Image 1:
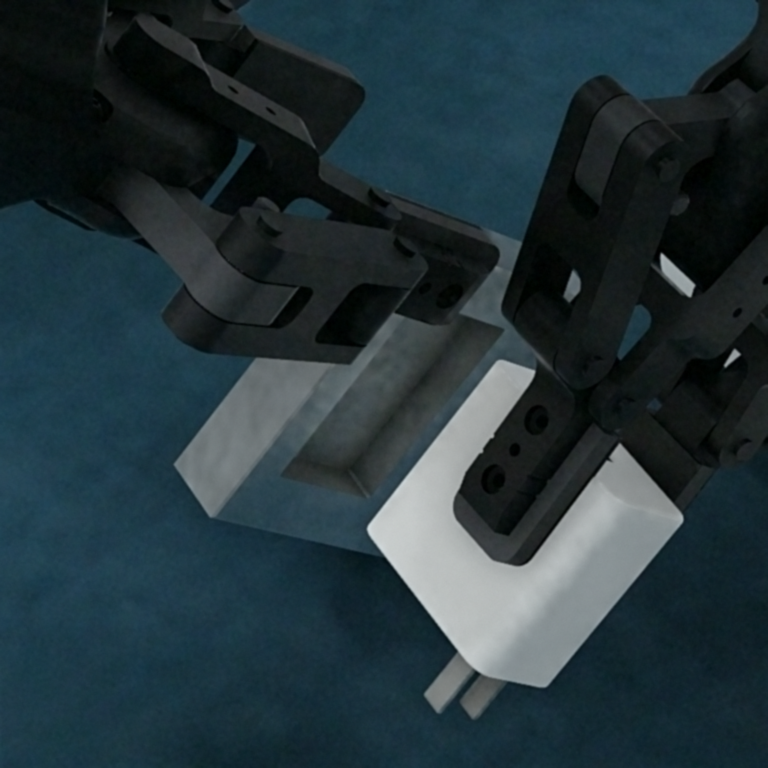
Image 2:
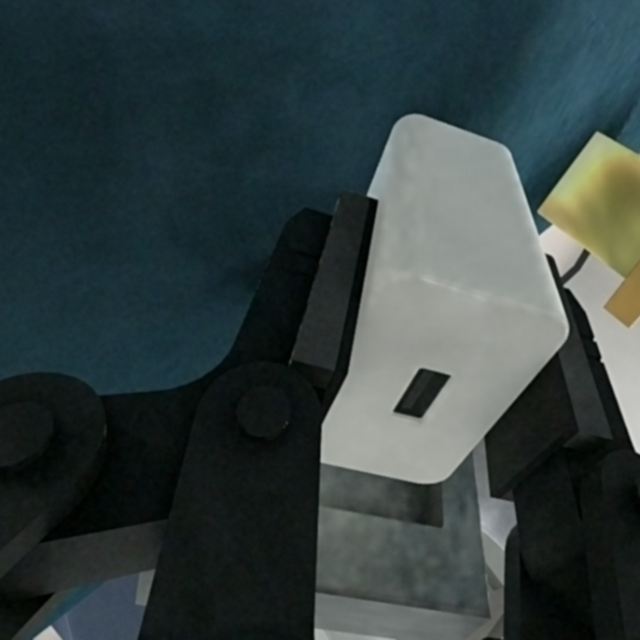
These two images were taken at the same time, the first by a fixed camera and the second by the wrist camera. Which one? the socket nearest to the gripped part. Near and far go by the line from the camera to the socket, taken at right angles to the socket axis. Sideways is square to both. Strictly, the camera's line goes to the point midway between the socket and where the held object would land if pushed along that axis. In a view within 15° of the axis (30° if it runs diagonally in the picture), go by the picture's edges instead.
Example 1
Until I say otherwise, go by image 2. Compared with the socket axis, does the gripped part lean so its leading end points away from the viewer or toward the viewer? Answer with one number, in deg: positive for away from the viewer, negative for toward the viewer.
1
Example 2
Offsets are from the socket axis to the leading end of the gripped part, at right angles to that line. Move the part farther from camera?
Yes
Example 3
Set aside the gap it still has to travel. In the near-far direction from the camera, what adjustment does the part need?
Move it farther from the camera.
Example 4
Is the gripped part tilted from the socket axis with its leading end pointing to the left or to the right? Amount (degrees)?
left, 1°
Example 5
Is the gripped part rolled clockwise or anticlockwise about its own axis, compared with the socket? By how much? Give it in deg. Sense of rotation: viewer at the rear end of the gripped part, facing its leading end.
0°
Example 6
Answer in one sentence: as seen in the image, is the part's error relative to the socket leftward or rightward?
Its error is leftward.
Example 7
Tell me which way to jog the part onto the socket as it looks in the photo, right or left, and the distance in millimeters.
Right, 5 millimeters
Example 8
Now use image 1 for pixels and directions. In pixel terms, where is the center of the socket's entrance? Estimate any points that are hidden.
(393, 402)
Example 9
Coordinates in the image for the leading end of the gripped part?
(462, 451)
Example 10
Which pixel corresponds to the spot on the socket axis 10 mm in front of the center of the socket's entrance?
(415, 430)
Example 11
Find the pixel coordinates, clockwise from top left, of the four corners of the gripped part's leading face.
(494, 355), (562, 379), (432, 542), (362, 524)
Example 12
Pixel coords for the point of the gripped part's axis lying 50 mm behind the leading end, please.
(584, 598)
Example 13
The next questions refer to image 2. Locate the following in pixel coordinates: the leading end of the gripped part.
(380, 359)
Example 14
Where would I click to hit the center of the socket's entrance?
(381, 400)
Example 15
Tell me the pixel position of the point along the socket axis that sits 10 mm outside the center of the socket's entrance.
(394, 377)
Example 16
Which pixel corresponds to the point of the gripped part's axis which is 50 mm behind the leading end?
(471, 190)
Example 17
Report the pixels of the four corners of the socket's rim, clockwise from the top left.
(337, 308), (434, 334), (443, 528), (299, 502)
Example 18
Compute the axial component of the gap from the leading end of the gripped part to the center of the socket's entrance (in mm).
19 mm
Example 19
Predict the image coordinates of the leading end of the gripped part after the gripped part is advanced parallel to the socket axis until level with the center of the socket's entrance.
(356, 406)
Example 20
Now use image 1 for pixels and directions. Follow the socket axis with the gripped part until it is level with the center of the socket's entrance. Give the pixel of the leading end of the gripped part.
(419, 396)
